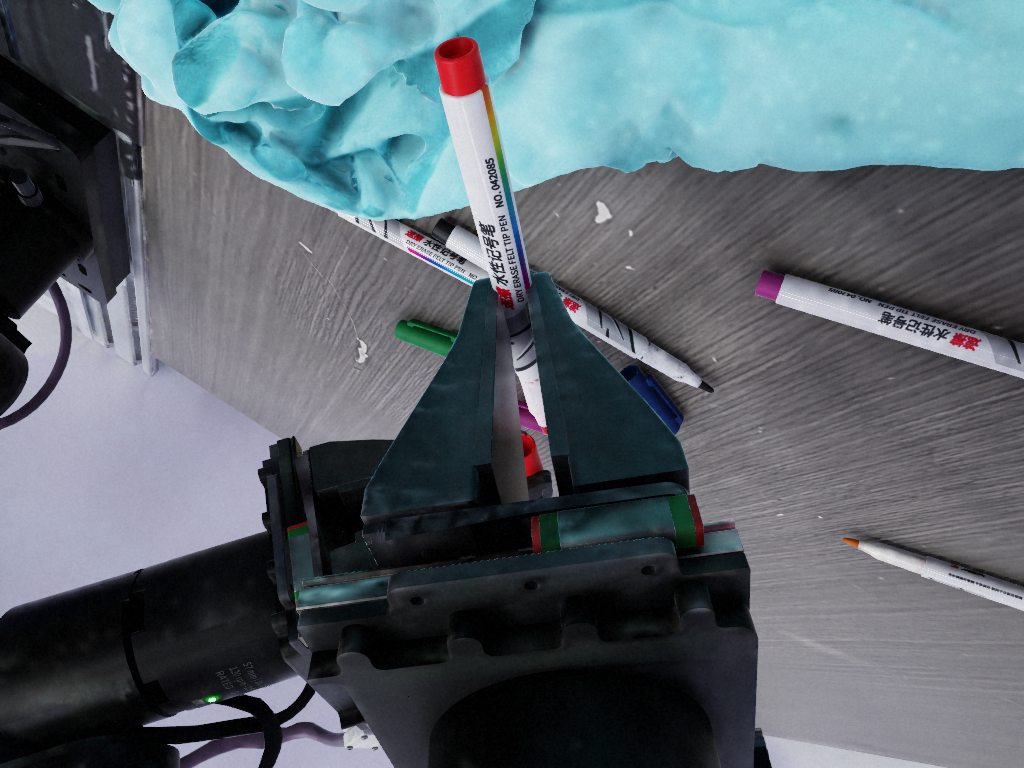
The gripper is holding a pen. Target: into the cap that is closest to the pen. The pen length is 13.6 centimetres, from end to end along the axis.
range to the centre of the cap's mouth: 25.9 cm
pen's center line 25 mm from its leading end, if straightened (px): x=536, y=388
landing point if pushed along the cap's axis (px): x=549, y=443
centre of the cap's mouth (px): x=519, y=446
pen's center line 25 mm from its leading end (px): x=537, y=389
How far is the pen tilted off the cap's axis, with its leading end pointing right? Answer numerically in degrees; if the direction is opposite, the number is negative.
0
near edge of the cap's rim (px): x=522, y=457
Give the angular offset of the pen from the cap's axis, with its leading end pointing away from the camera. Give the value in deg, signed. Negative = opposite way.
0
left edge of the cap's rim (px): x=506, y=449
